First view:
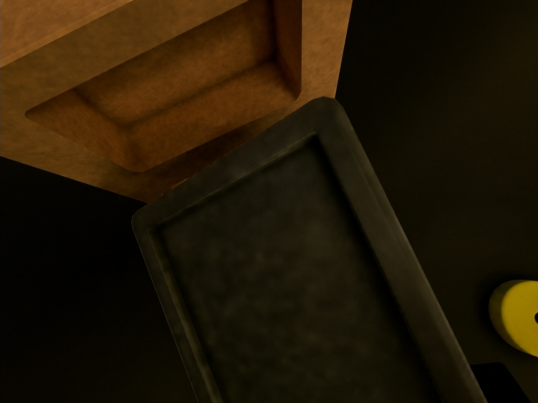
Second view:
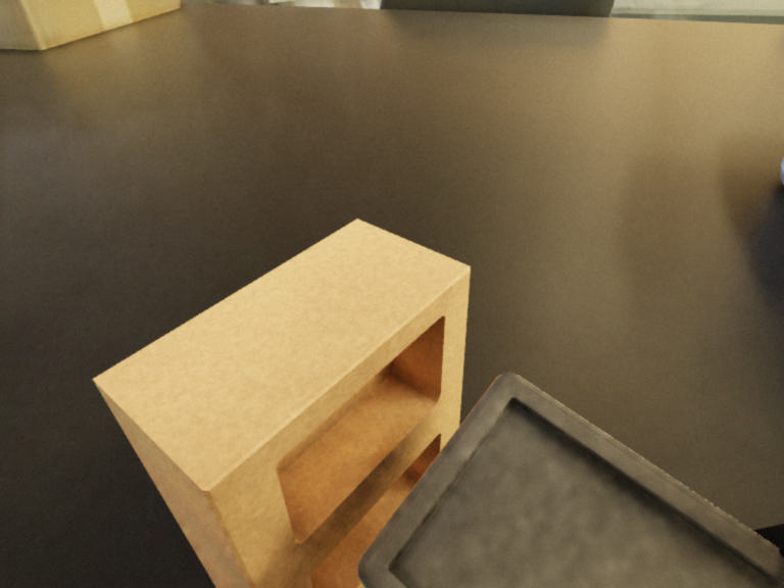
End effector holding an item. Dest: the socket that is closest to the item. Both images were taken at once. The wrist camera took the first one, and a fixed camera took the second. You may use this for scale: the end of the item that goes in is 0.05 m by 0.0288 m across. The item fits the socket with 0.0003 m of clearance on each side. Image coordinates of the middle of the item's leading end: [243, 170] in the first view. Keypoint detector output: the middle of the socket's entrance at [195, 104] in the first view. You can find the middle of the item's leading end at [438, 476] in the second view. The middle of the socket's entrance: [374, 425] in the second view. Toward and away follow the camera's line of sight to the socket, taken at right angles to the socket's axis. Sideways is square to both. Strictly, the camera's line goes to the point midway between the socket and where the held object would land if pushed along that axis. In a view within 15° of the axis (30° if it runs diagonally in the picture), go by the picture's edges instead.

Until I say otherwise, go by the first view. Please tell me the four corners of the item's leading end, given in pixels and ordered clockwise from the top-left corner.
[124, 216], [327, 86], [348, 130], [206, 207]
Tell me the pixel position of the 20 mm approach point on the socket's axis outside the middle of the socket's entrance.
[226, 184]
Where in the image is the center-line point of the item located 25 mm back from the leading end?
[285, 271]
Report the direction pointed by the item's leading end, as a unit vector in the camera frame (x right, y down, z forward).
[-0.39, -0.91, 0.13]
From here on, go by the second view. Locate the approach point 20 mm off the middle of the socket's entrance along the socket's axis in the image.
[450, 477]
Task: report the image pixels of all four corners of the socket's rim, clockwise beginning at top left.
[271, 467], [444, 313], [441, 398], [297, 548]
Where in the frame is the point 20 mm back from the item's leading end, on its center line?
[517, 541]
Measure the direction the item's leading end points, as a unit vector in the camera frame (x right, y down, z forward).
[-0.75, -0.49, 0.44]
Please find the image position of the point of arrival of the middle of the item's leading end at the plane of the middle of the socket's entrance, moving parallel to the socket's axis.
[386, 440]
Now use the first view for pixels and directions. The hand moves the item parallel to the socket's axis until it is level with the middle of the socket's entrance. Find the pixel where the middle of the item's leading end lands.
[222, 120]
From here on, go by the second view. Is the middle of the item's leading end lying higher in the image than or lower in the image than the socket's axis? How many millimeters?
lower, 1.3 mm
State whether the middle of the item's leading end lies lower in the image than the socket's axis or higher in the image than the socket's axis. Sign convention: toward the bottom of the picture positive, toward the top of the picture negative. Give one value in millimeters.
+1.3
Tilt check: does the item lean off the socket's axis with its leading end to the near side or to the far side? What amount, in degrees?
near side, 6°
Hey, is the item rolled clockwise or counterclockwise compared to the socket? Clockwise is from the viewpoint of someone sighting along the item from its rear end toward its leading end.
counterclockwise
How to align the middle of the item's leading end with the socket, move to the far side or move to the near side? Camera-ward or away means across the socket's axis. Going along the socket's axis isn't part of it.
near side
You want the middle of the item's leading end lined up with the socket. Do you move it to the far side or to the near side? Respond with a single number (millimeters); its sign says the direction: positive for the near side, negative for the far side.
+9.3
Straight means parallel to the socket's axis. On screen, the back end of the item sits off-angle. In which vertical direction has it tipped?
Down
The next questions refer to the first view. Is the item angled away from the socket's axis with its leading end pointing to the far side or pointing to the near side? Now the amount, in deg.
near side, 7°
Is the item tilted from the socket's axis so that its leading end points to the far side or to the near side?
near side
